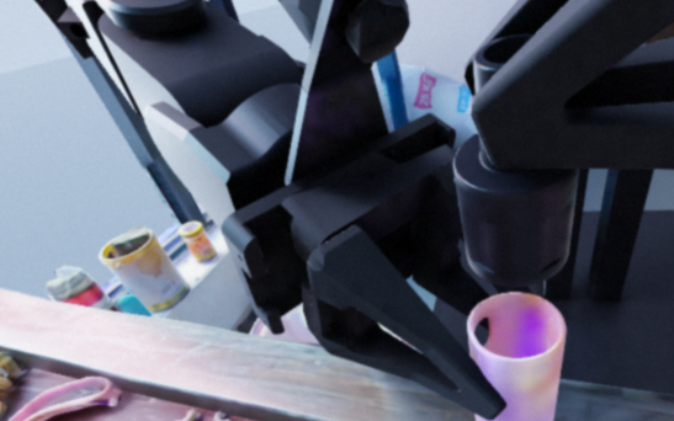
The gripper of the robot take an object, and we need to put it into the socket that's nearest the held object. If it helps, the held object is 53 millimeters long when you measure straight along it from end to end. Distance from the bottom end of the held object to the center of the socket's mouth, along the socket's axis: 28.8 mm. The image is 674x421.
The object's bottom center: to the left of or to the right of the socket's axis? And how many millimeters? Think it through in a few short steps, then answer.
Bottom at (516, 250), socket at (515, 323)
Gap along the axis ≈ 28.8 mm
Pushed straight in, it lands at (514, 322)
Its miss has a component of 0.6 px to the left
Scale that way ≈ 3.19 px/mm
Offset = 0.6 / 3.19 = 0.2 mm
Answer: left, 0.2 mm
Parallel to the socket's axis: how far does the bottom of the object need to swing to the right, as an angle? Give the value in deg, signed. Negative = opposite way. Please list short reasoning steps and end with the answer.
Bottom at (516, 250)
50 mm back along its center line: (512, 65)
If it were straight, that would be at (520, 48)
The difference has a component of 7.5 px to the left
At about 5.41 px/mm, that's 7.5 / 5.41 = 1.4 mm
Its top leans asin(1.4 / 50) = 2° that way, so its bottom points to the right
Answer: -2
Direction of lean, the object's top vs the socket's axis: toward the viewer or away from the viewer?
toward
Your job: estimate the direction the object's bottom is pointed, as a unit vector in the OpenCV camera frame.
[0.21, 0.62, 0.76]
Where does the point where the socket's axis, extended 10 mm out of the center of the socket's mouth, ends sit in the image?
(515, 301)
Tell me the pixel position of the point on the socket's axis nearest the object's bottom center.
(517, 252)
